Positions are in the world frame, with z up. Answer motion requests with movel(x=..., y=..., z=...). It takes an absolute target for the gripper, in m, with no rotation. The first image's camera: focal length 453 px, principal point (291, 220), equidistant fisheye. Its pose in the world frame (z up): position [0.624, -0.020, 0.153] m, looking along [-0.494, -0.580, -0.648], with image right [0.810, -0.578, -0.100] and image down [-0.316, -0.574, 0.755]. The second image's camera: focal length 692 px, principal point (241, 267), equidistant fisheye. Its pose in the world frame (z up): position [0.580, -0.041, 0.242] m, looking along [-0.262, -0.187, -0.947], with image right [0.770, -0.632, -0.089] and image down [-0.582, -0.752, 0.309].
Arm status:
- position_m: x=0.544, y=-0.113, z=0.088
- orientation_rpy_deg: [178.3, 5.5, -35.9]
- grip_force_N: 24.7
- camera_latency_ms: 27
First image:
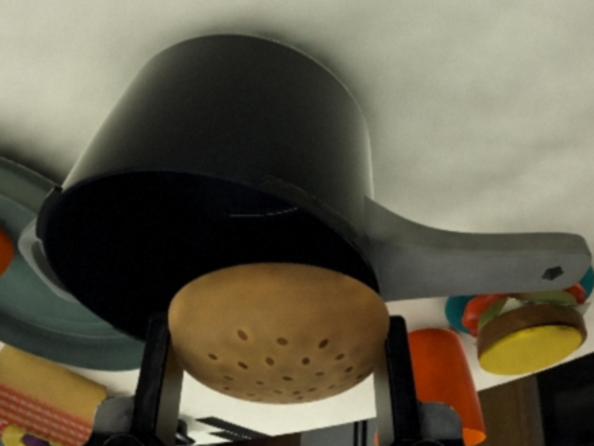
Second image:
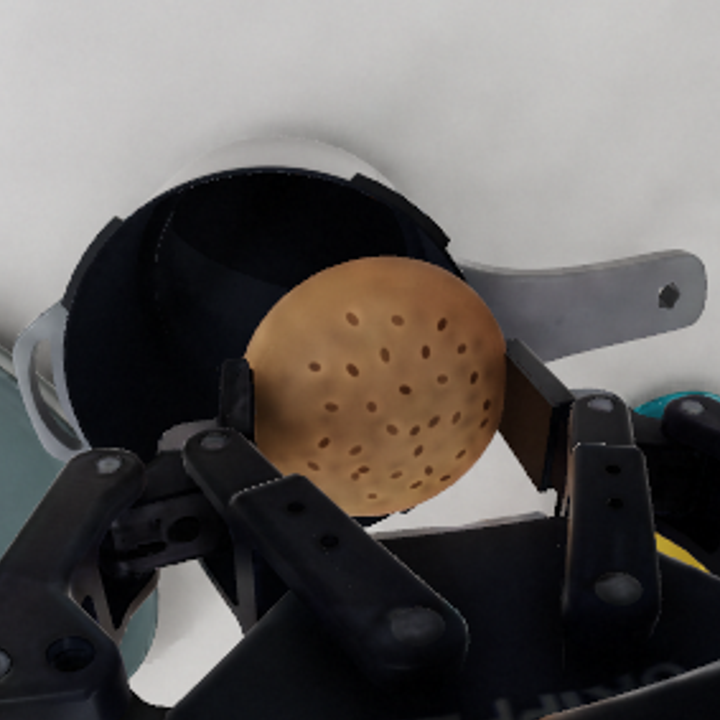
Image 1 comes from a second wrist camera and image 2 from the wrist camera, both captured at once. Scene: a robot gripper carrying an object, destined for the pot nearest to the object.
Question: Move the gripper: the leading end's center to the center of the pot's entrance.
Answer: movel(x=0.521, y=-0.100, z=0.078)
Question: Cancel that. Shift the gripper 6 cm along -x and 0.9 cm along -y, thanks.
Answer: movel(x=0.484, y=-0.122, z=0.088)
